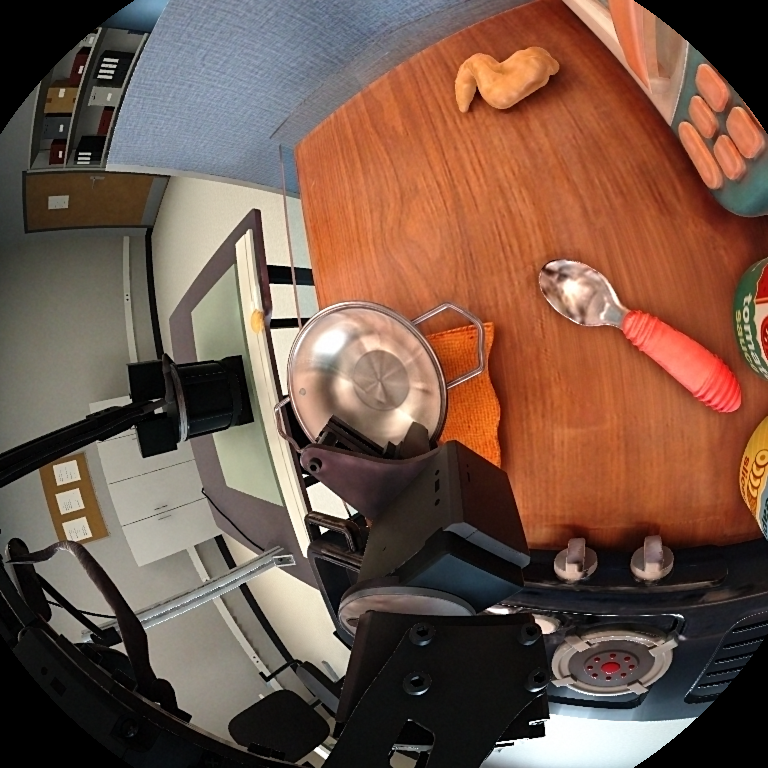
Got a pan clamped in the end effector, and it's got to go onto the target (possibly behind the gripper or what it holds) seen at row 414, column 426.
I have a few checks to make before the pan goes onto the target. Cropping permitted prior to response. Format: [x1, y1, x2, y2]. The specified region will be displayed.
[250, 190, 660, 600]
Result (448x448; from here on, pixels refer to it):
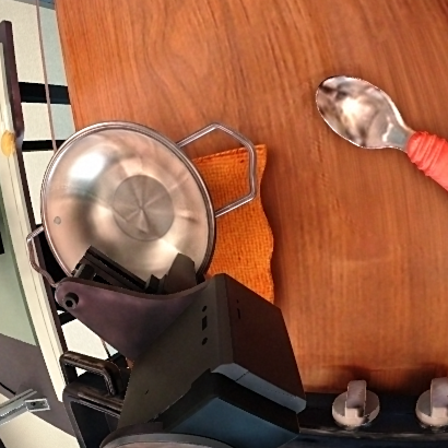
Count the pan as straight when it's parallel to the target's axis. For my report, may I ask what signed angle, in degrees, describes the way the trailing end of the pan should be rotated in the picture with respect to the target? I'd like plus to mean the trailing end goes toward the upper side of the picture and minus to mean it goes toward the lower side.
+9.0°
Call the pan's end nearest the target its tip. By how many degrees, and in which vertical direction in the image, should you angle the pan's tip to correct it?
9.0° down
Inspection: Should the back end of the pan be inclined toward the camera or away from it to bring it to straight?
The back end should be inclined 10.5° away from the camera.
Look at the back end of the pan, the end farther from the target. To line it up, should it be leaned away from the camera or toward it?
Away
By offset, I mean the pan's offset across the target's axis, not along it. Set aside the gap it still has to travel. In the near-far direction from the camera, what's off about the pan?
It's too far from the camera.
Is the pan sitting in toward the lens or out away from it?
out
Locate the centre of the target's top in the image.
(192, 245)
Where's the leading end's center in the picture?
(143, 208)
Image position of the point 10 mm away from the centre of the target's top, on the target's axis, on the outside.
(184, 249)
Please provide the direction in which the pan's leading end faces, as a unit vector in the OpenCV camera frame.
[0.42, -0.25, 0.87]
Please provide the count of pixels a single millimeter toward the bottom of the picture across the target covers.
1.6
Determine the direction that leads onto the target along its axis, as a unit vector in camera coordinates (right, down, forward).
[0.62, -0.16, 0.77]
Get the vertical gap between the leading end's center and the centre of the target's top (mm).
26
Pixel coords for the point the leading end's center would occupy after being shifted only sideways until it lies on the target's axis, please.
(168, 256)
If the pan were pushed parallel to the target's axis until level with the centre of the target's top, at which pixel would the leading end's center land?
(169, 202)
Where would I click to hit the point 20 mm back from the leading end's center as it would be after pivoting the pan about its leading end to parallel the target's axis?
(119, 214)
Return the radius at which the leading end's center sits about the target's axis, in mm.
30
